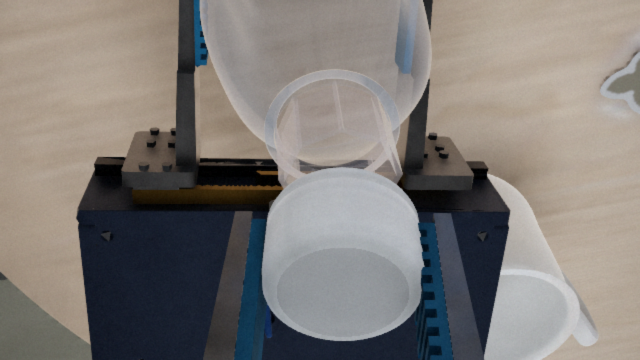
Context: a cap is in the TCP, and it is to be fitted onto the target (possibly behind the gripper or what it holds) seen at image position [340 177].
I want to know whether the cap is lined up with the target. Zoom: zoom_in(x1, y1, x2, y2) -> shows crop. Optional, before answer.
zoom_in(170, 50, 480, 360)
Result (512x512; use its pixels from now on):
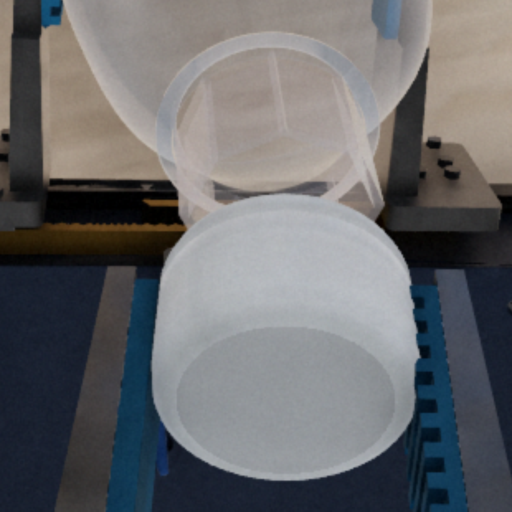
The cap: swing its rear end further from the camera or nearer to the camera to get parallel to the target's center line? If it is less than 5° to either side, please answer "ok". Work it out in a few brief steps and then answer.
If it were straight, the cap would be seen about 44° from end-on
It's seen about 43° from end-on
Its rear end leans 44 - 43 = 1° nearer to the camera, so its leading end points further from the camera
So: ok
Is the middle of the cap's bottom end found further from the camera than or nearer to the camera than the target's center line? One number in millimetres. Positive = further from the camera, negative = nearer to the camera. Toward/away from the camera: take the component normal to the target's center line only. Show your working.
Leading end at [285, 280], target at [282, 210]
Gap along the axis ≈ 7.4 mm
Pushed straight on, it lands at [280, 243]
Its miss has a component of 32.0 px further from the camera
Scale that way ≈ 5.53 px/mm
Offset = 32.0 / 5.53 = 5.8 mm
So: 5.8
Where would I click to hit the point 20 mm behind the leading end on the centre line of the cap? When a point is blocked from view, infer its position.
[285, 393]
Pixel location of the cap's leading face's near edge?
[271, 186]
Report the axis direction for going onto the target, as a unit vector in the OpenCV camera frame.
[-0.07, -0.64, 0.76]
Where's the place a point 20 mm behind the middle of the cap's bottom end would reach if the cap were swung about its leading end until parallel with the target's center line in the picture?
[301, 394]
